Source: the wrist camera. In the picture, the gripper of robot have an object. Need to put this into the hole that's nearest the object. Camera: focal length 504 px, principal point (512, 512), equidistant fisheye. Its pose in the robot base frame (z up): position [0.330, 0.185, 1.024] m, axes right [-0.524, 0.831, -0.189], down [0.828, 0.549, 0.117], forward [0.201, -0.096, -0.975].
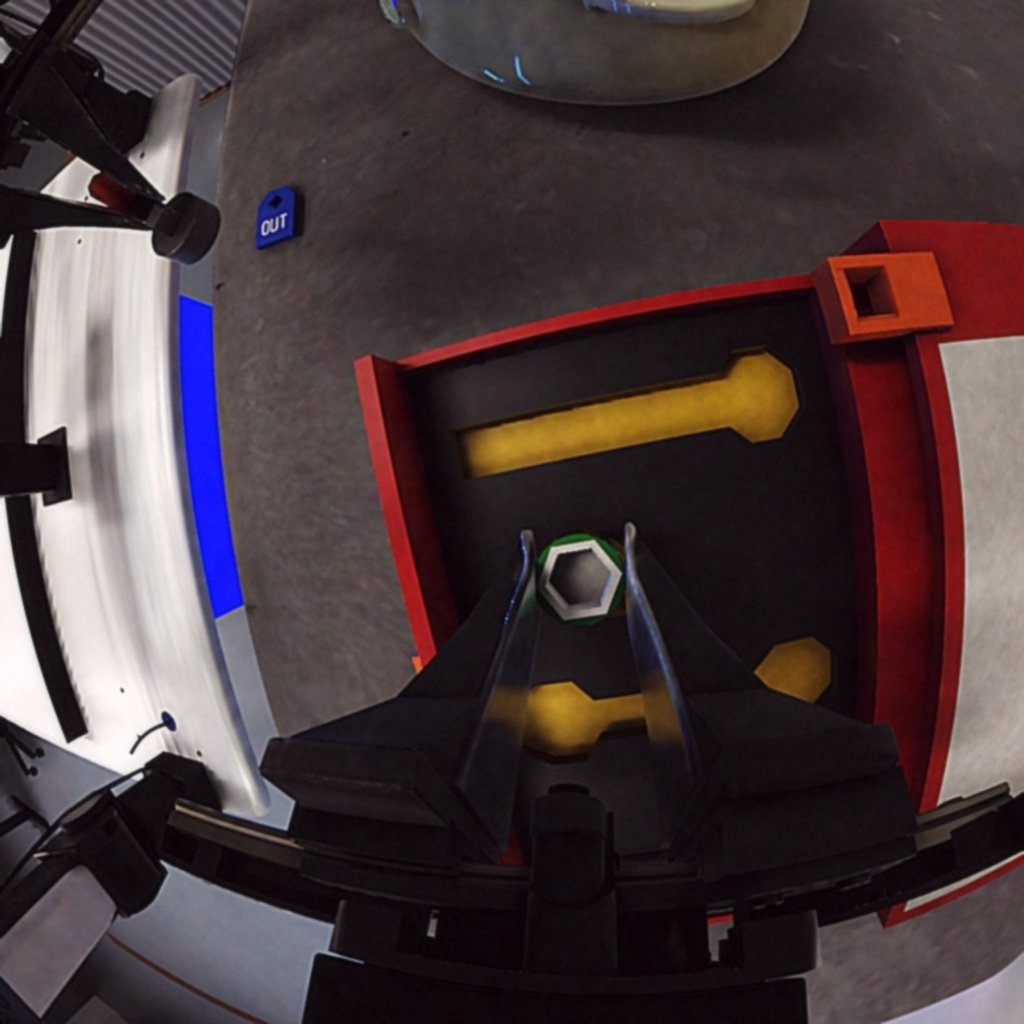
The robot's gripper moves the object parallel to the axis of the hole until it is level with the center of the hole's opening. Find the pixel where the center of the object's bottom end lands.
(583, 560)

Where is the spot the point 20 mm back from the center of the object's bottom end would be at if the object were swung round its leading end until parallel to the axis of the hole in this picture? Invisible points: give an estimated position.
(577, 587)

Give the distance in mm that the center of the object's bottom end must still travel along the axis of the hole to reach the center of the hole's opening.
Unclear when looking along the axis: probably 3 to 19 mm. A side view would help.

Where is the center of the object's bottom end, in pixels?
(581, 568)

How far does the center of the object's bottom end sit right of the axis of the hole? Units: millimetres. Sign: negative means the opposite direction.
-5.9

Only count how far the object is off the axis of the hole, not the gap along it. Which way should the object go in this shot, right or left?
It should go right.

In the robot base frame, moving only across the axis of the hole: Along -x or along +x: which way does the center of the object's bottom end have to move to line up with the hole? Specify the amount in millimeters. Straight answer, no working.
+x, 2.0 mm

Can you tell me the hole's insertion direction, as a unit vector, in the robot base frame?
[0.00, 0.00, -1.00]

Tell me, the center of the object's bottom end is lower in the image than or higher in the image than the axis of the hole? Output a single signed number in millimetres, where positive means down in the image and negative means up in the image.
-6.0

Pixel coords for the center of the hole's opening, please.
(602, 580)

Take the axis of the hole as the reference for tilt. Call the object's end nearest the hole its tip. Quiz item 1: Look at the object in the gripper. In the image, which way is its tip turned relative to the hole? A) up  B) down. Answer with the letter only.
B

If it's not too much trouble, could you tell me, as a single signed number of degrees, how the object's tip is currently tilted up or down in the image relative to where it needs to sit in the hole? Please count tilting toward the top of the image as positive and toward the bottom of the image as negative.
-6°
